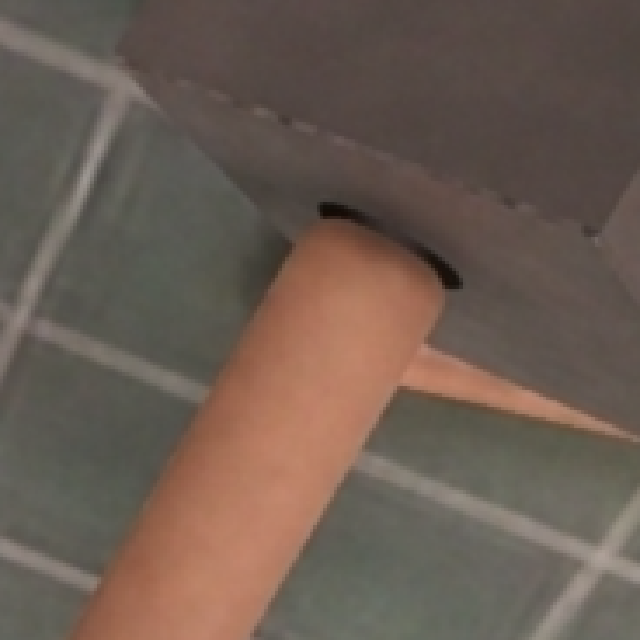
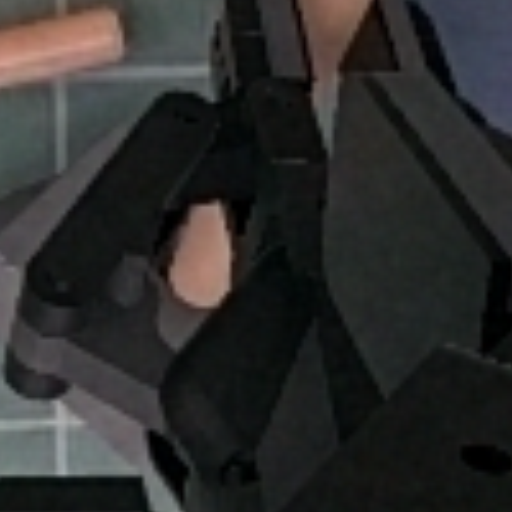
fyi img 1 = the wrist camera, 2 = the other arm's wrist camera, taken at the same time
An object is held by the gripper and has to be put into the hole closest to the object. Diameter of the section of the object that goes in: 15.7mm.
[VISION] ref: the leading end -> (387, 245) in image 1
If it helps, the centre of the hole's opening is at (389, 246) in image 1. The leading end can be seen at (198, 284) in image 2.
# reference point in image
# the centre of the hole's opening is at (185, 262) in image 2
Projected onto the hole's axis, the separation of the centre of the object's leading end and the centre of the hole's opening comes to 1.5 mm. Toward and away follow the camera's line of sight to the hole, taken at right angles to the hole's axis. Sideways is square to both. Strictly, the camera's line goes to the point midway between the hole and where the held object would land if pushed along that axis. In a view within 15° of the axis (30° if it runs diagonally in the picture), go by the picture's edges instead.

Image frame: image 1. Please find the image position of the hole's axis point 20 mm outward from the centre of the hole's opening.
(288, 415)

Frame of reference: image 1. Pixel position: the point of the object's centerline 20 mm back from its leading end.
(284, 422)

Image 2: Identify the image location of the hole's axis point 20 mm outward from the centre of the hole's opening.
(207, 223)

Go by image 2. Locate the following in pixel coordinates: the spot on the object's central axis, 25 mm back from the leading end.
(223, 228)

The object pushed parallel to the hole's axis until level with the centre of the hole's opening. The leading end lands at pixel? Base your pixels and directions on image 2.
(196, 287)

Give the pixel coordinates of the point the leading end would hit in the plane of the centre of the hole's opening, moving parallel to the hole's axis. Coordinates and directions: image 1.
(395, 231)

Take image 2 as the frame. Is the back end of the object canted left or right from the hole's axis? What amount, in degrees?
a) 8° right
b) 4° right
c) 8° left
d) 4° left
d

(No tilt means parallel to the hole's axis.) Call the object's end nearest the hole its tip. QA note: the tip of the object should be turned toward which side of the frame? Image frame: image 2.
Left

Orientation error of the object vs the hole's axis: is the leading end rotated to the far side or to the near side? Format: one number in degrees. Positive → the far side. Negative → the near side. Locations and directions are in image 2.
-3

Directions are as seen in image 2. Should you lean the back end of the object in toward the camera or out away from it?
toward

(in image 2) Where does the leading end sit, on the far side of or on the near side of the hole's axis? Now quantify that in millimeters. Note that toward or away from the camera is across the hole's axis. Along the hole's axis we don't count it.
near side, 5 mm
